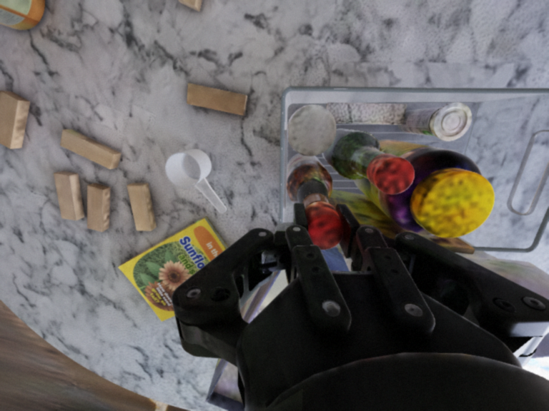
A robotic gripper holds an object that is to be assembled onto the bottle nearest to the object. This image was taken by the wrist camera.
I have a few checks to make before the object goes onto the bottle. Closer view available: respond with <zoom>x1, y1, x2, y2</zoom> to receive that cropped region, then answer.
<zoom>280, 150, 380, 250</zoom>
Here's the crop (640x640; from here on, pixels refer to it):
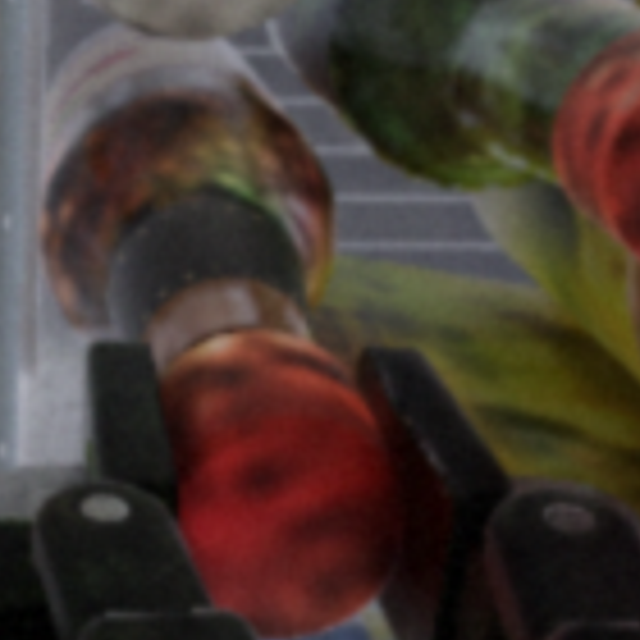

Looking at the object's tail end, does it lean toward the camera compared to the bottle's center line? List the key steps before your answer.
If it were straight, the object would be seen about 24° from end-on
It's seen about 28° from end-on
Its tail end leans 28 - 24 = 4° away from the camera, so its leading end points toward the camera
Answer: no

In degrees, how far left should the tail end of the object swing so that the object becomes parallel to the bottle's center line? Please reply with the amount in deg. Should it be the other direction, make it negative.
1

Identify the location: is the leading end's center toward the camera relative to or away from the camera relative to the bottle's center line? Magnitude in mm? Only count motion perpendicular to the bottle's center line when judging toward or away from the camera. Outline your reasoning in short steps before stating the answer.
Leading end at (249, 436), bottle at (244, 413)
Gap along the axis ≈ 6.4 mm
Pushed straight on, it lands at (242, 415)
Its miss has a component of 1.1 px away from the camera
Scale that way ≈ 8.04 px/mm
Offset = 1.1 / 8.04 = 0.1 mm
Answer: 0.1 mm away

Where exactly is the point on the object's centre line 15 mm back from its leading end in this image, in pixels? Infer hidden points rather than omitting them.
(272, 502)

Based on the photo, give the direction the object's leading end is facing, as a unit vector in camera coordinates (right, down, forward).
[0.02, -0.40, 0.92]

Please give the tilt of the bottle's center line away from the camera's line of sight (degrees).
23

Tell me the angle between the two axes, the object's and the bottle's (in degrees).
4
